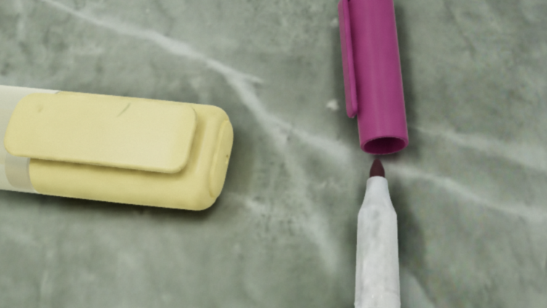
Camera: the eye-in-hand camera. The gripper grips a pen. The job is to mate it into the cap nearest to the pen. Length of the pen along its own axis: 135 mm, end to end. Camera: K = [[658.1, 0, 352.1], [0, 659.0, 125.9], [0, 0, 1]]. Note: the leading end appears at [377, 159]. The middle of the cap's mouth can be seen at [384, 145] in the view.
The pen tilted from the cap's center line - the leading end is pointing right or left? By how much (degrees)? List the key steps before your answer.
Leading end at [377, 159]
20 mm back along its center line: [377, 243]
If it were straight, that would be at [386, 251]
The difference has a component of 7.8 px left
At about 5.01 px/mm, that's 7.8 / 5.01 = 1.6 mm
Its rear end leans asin(1.6 / 20) = 5° that way, so its leading end points right
Final answer: Right, 5 deg
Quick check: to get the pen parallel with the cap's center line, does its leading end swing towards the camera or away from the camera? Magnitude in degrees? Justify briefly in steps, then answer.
If it were straight, the pen would be seen about 69° from end-on
It's seen about 55° from end-on
Its rear end leans 69 - 55 = 14° towards the camera, so its leading end points away from the camera
Final answer: Towards, 14 deg
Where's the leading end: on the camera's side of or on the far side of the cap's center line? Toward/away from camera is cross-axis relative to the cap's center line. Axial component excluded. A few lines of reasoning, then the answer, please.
Leading end at [377, 159], cap at [384, 145]
Gap along the axis ≈ 4.5 mm
Pushed straight in, it lands at [375, 140]
Its miss has a component of 6.1 px towards the camera
Scale that way ≈ 1.76 px/mm
Offset = 6.1 / 1.76 = 3.5 mm
Final answer: Camera's side
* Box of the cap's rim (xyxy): [363, 137, 405, 153]
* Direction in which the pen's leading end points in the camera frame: [0.02, -0.79, 0.61]
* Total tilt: 14 deg
